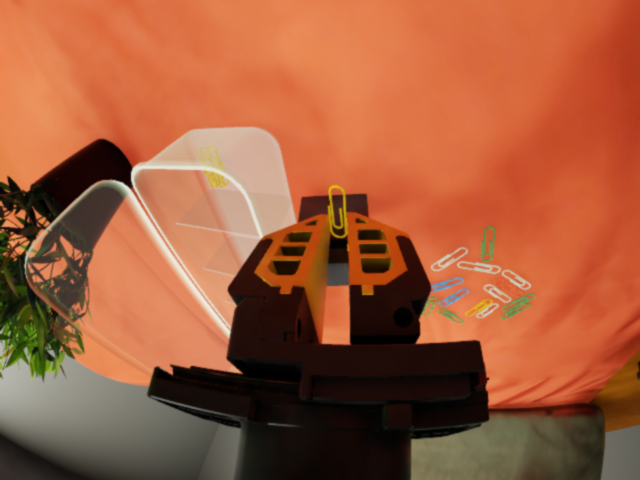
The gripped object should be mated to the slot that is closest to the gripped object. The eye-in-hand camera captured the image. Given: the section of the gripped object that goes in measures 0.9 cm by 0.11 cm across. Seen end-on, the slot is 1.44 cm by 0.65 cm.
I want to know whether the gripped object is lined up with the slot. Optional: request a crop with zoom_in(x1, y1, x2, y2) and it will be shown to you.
zoom_in(280, 150, 380, 250)
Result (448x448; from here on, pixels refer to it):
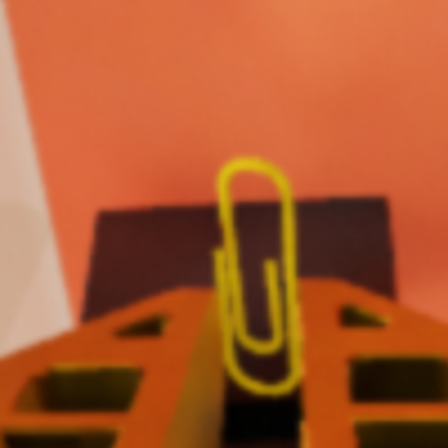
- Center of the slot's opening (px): [266, 420]
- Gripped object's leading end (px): [264, 392]
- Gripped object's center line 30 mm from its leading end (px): [246, 195]
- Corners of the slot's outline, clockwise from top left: [207, 402], [326, 398], [327, 439], [205, 443]
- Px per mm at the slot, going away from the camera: 6.3
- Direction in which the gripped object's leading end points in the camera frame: [0.11, 0.66, 0.75]
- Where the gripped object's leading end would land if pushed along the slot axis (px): [267, 415]
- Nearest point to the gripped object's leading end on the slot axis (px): [264, 397]

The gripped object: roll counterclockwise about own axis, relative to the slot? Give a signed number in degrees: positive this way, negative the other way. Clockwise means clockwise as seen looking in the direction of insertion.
-15

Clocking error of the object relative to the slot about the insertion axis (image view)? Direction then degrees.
CW 15 deg

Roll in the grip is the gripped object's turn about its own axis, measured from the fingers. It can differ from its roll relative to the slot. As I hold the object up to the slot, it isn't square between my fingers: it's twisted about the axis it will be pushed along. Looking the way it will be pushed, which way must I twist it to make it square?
Counterclockwise

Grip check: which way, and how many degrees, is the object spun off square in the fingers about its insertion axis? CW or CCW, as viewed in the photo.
CW 13°

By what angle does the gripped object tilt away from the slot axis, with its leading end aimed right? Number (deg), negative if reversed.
0

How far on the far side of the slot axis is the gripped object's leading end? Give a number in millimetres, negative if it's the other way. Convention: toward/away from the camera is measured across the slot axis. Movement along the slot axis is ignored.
1
